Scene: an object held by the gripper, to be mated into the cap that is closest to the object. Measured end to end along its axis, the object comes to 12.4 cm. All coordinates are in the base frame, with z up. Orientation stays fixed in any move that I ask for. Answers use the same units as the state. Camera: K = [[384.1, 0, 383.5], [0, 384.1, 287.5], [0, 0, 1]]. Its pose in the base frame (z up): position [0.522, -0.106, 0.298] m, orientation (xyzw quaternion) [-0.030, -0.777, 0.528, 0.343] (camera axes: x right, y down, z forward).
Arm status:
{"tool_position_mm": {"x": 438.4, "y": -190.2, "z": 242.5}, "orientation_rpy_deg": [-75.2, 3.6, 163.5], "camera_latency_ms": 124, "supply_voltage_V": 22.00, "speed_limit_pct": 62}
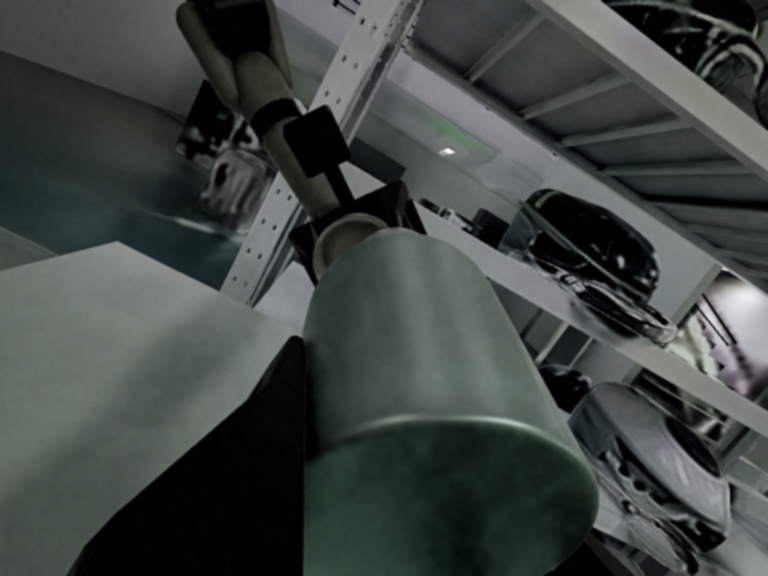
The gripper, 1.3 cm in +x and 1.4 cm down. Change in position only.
{"x": 13.0, "y": 0.0, "z": -14.0}
